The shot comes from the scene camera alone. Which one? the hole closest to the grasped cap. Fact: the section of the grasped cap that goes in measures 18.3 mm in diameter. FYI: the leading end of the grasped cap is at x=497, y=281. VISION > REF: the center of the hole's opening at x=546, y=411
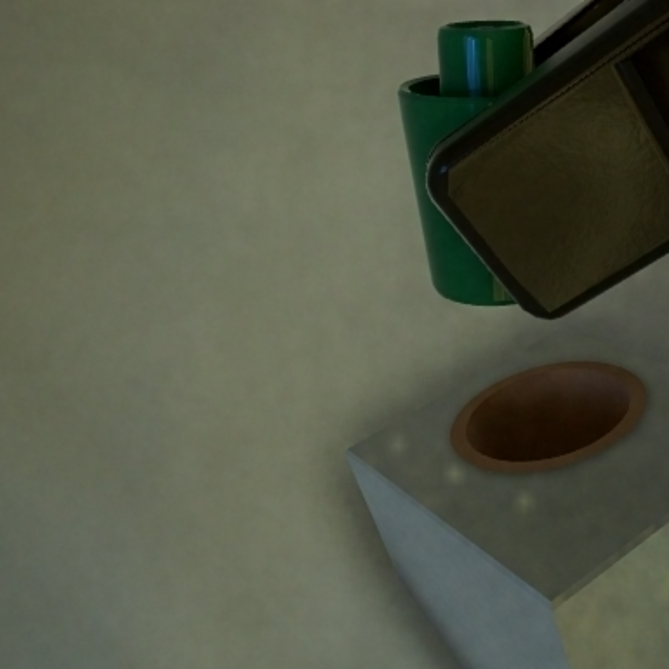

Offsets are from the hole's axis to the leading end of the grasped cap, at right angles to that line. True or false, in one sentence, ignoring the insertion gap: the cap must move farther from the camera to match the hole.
True, it must move farther from the camera.
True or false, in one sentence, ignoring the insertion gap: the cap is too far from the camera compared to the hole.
False, it is not too far from the camera.
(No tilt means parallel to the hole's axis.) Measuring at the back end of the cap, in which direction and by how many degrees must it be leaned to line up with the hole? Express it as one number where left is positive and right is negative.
+12°
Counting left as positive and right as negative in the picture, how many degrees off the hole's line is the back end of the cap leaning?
-12°
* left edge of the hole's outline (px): x=465, y=433
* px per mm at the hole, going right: 7.3
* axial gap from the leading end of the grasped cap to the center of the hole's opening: 21.7 mm
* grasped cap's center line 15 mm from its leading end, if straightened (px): x=462, y=156
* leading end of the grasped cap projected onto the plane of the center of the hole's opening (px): x=538, y=430
